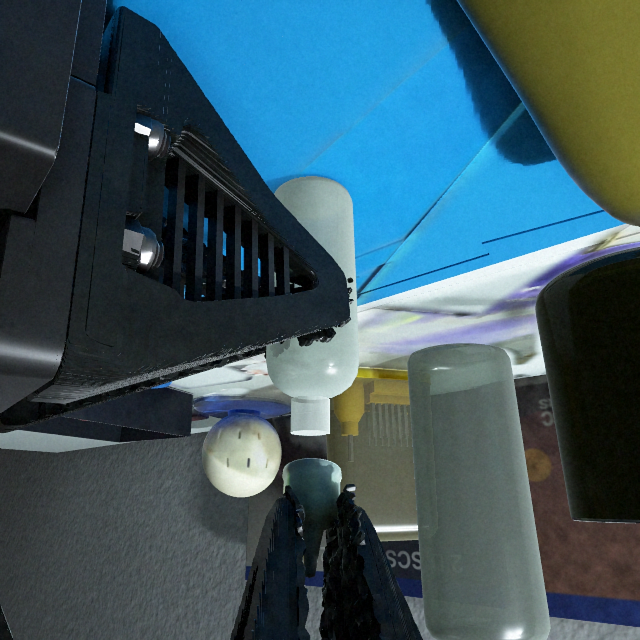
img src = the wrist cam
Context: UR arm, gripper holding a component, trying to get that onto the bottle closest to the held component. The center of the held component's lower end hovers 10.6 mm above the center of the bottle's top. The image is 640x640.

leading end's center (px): (312, 471)
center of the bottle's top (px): (310, 433)
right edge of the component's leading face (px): (341, 472)
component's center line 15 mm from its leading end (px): (311, 533)
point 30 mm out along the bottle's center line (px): (310, 555)
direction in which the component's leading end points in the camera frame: [0.01, -0.73, 0.68]
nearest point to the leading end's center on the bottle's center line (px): (310, 473)
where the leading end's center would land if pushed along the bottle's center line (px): (312, 429)
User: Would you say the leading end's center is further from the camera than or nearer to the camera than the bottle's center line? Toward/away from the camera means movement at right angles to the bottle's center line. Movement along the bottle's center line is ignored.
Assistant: nearer
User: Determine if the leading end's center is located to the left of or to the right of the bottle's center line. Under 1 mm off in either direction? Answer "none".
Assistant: none
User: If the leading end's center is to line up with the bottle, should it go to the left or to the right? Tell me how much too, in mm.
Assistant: 0 mm
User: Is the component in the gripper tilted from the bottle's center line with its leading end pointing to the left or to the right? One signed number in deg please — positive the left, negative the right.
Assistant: -1
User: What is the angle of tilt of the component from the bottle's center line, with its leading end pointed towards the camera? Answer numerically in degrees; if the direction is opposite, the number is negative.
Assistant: -22
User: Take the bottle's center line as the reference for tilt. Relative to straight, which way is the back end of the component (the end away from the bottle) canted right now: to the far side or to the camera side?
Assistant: Camera side
